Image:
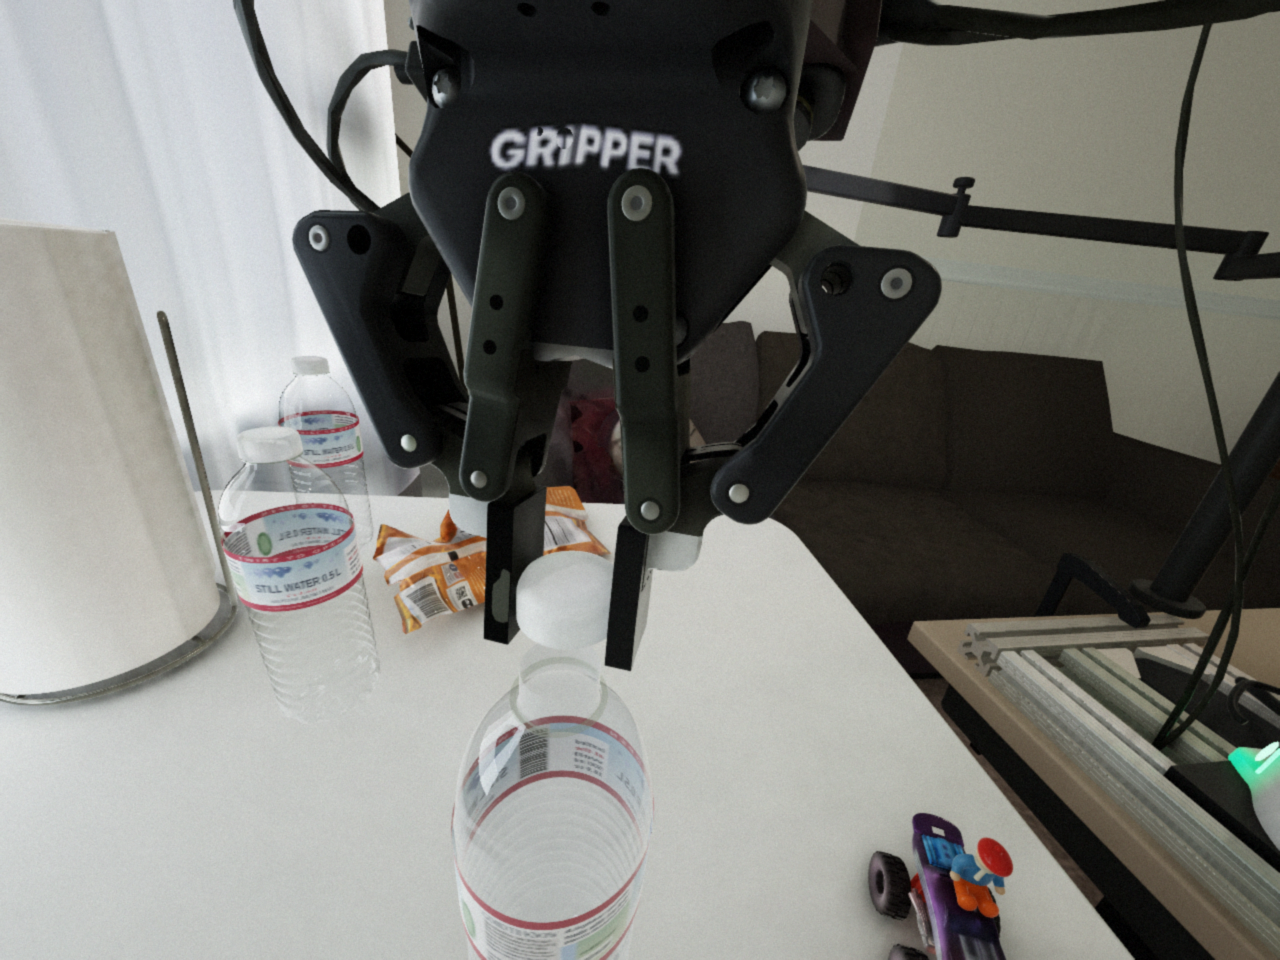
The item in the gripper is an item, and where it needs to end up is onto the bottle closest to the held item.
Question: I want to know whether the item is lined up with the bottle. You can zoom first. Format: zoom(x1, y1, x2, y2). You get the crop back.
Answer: zoom(490, 570, 700, 780)
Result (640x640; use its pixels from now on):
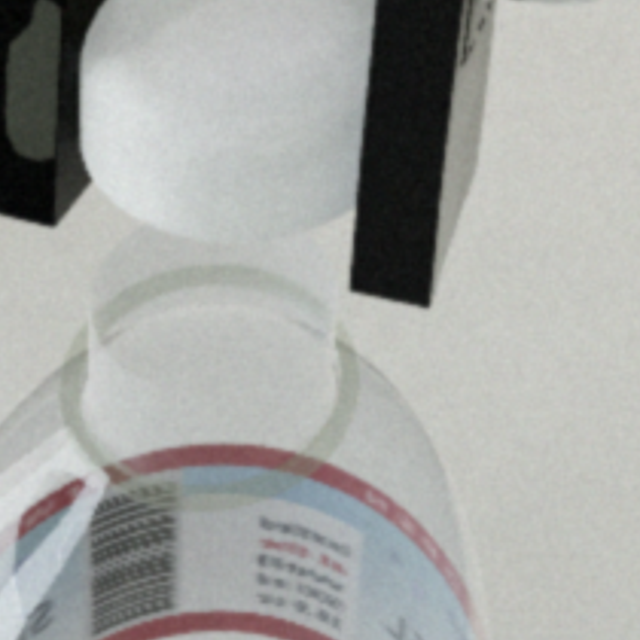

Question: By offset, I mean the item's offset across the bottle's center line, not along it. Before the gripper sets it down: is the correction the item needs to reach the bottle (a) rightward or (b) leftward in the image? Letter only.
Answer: b

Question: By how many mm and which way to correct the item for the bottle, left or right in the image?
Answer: 1.9 mm left

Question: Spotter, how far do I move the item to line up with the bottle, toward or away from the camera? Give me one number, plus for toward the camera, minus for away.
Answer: +4.0 mm

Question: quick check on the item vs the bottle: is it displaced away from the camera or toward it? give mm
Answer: away from the camera, 4.0 mm
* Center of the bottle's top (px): (215, 292)
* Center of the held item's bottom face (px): (244, 128)
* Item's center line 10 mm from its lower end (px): (247, 37)
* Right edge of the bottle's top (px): (340, 291)
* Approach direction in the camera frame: [-0.10, 0.91, 0.40]
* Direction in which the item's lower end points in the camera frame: [-0.08, 0.91, 0.41]

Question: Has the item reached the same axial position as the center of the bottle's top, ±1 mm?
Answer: No
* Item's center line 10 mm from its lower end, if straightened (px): (249, 36)
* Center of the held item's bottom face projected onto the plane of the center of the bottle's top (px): (238, 259)
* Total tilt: 1.5°
